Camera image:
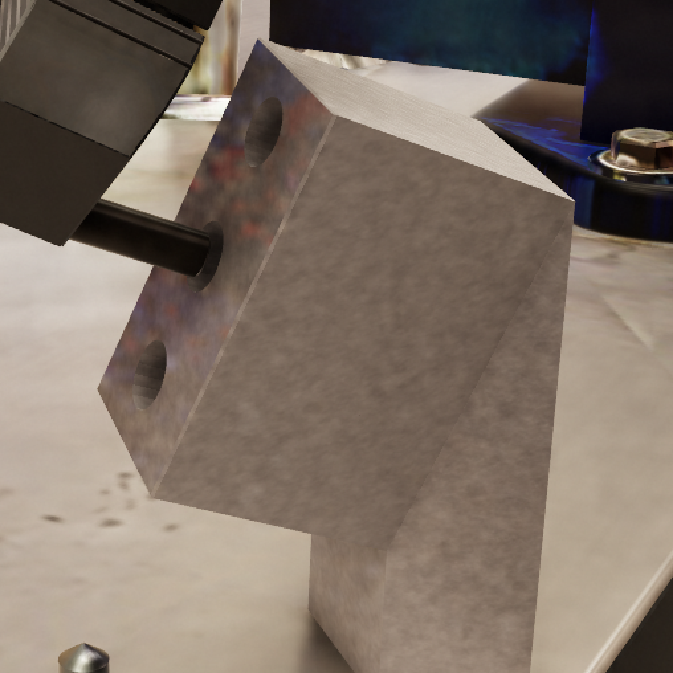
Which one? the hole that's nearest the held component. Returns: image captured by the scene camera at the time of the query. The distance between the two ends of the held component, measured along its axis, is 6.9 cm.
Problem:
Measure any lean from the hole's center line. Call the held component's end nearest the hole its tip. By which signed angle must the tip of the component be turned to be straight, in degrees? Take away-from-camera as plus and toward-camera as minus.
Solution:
+4°
